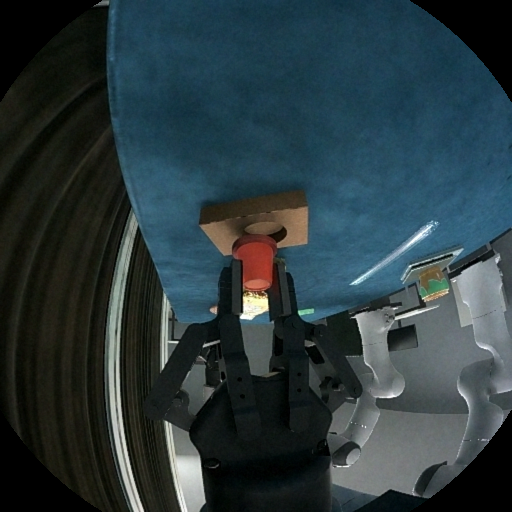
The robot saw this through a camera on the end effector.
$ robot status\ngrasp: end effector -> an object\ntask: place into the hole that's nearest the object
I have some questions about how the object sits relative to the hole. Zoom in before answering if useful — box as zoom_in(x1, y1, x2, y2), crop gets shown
zoom_in(180, 200, 290, 310)
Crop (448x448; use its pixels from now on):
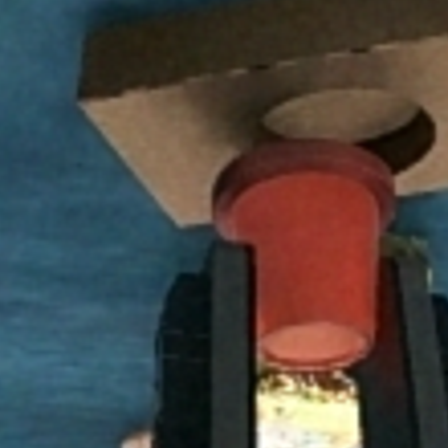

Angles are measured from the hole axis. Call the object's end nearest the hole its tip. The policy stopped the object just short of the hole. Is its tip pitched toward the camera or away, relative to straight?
Its tip is pitched away from the camera.

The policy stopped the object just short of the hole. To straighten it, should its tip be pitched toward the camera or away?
Its tip should be pitched toward the camera.

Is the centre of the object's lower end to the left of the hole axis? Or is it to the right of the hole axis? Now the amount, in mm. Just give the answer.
8 mm left

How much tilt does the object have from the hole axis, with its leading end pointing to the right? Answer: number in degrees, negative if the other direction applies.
-1

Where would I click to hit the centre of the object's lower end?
[303, 192]

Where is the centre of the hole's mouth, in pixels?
[343, 142]

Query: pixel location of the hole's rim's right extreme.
[436, 136]

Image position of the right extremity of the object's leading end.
[394, 185]

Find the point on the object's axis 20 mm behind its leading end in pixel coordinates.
[309, 290]

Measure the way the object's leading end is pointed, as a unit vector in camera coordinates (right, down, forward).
[-0.06, -0.85, 0.52]

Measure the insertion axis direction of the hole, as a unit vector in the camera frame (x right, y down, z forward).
[-0.05, -0.90, 0.43]

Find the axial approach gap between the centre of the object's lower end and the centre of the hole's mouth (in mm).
12

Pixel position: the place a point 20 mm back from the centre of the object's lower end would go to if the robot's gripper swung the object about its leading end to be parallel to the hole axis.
[308, 295]

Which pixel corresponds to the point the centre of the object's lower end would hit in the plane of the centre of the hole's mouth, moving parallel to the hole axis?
[299, 136]

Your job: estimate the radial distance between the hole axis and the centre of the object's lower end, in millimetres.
9
